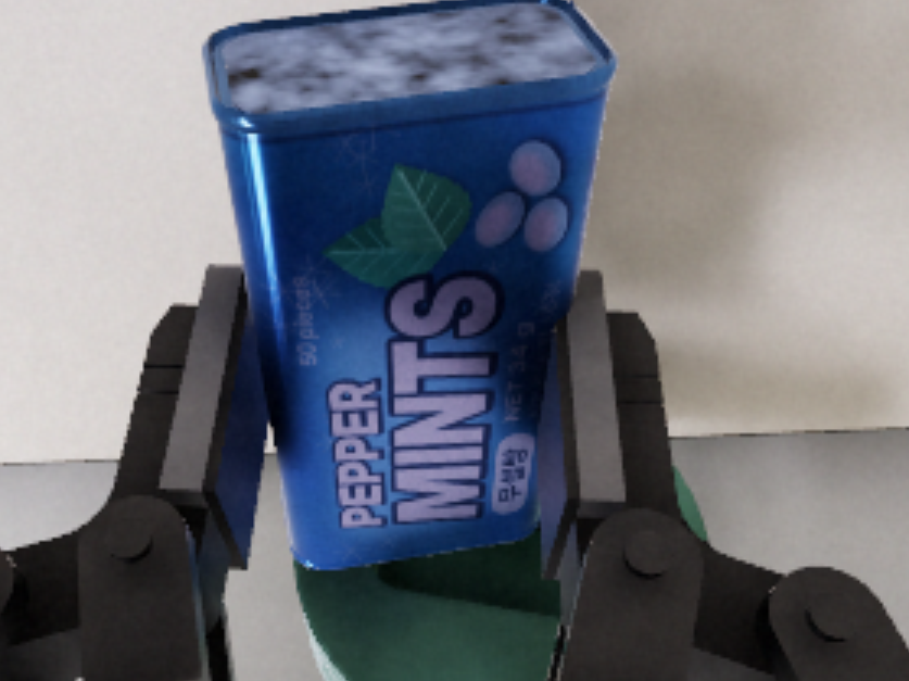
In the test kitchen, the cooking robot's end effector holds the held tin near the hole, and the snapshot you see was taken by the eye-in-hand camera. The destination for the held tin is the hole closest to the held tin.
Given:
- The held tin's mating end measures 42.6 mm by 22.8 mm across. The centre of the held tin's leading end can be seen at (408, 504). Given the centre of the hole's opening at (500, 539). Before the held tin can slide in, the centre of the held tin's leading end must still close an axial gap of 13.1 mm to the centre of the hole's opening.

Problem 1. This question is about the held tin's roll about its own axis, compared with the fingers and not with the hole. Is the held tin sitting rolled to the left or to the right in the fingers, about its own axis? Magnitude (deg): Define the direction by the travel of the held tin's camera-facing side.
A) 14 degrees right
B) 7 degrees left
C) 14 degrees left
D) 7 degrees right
A

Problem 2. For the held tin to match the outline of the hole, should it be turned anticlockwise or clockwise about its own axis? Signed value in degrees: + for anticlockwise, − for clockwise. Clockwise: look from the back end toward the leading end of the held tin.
-22

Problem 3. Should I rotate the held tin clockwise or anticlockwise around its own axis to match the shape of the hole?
Clockwise

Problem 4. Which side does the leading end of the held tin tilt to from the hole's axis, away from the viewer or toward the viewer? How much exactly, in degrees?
Toward, 10 degrees

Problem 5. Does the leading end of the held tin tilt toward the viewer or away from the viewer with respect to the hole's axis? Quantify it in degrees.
Toward, 10 degrees

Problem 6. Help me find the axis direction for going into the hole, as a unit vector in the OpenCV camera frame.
[0.02, 0.51, 0.86]

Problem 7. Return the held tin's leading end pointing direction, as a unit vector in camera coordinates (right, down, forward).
[0.01, 0.65, 0.76]

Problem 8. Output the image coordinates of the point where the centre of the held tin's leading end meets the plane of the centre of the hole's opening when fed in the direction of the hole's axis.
(408, 538)

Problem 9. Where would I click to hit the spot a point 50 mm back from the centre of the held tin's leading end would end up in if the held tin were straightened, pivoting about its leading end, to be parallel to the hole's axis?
(410, 307)
